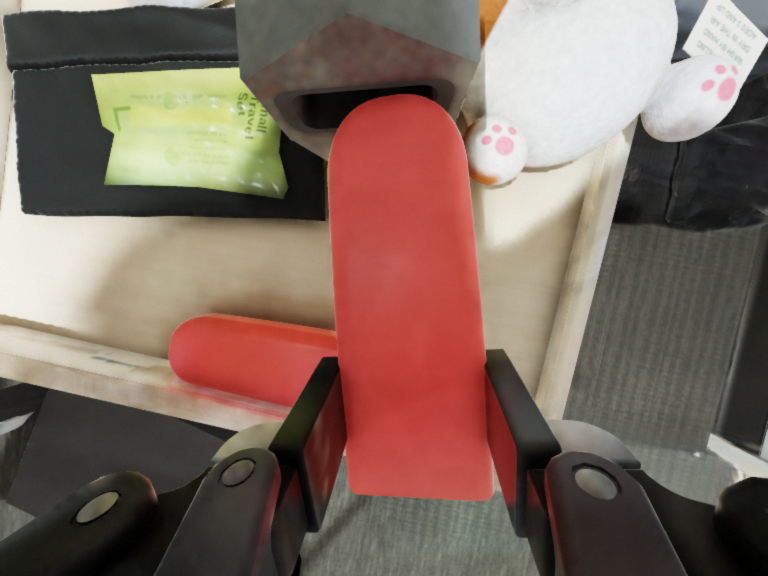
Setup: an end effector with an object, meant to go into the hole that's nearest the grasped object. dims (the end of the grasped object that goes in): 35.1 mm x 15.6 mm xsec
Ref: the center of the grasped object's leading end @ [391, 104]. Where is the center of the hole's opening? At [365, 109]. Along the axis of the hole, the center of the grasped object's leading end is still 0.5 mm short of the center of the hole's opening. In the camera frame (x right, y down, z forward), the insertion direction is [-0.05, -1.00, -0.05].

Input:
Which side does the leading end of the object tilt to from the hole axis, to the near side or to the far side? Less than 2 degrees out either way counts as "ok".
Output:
near side
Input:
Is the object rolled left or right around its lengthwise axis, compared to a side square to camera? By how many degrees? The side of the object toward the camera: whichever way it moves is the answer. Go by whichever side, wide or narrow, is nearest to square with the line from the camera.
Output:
5 degrees left
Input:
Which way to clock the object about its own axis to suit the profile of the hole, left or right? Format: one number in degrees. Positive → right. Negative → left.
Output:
+6
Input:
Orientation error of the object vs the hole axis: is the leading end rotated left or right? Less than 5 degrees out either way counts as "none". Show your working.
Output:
Leading end at [391, 104]
50 mm back along its center line: [405, 297]
If it were straight, that would be at [399, 300]
The difference has a component of 6.6 px right
At about 3.68 px/mm, that's 6.6 / 3.68 = 1.8 mm
Its rear end leans asin(1.8 / 50) = 2° that way, so its leading end points left
Answer: none
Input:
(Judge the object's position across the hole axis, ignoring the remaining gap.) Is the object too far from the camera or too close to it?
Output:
Too close to the camera, by 2.6 mm.
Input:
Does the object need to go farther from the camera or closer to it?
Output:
Farther from the camera, by 2.6 mm.
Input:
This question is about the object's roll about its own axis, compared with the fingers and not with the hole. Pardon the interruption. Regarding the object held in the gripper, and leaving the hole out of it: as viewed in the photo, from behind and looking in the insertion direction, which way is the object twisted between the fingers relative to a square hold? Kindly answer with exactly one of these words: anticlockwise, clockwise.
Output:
anticlockwise
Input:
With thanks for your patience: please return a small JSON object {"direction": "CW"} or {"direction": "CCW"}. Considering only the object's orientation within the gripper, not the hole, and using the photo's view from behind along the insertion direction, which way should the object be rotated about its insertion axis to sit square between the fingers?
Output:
{"direction": "CW"}
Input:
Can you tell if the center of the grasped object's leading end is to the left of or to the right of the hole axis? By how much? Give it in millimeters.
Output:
6.6 mm right
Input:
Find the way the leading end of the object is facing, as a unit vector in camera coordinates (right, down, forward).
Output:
[-0.08, -0.98, -0.15]
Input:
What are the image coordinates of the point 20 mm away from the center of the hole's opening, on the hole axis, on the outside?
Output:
[369, 186]
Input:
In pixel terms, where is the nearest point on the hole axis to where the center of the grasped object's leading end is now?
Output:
[365, 111]
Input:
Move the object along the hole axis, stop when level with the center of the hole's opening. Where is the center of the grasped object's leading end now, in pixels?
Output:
[391, 102]
